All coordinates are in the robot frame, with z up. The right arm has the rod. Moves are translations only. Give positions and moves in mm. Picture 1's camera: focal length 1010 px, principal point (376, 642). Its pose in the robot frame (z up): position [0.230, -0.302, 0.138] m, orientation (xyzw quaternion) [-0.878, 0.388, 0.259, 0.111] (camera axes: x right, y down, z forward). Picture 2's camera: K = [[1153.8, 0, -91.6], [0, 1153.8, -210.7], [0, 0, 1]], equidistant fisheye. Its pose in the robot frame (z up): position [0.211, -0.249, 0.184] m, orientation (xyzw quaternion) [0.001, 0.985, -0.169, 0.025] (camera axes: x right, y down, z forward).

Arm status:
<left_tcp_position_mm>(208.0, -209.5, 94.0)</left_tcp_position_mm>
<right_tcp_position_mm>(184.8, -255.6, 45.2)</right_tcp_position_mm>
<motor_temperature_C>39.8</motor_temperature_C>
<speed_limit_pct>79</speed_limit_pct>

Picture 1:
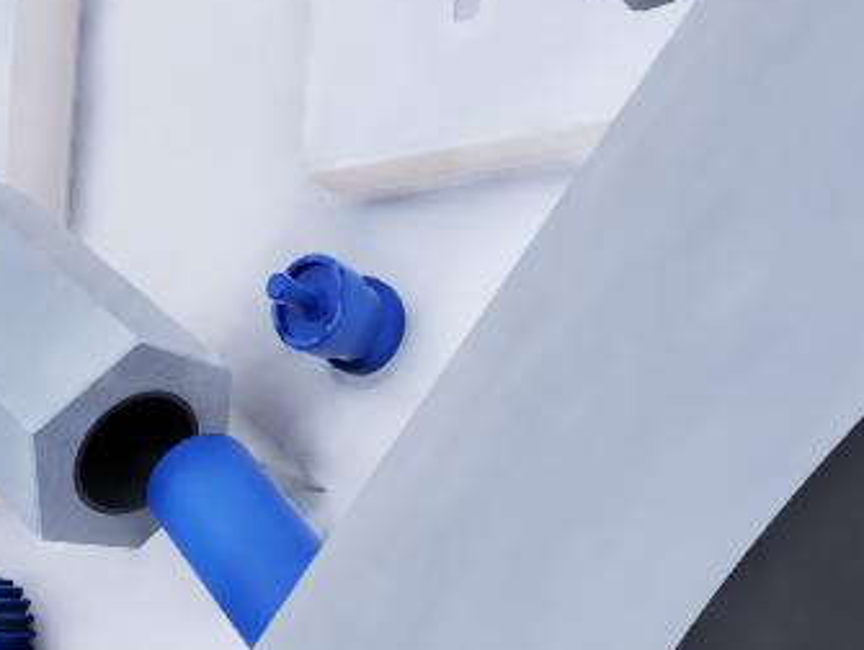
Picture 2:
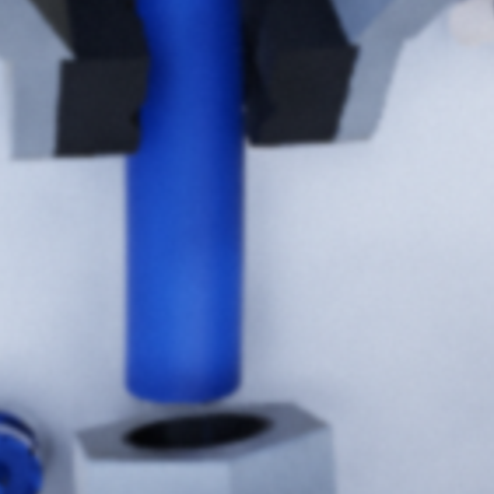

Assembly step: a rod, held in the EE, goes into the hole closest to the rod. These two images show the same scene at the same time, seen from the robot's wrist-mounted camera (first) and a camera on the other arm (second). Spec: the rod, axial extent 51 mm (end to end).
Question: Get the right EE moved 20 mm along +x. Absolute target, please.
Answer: (204.8, -255.6, 45.2)
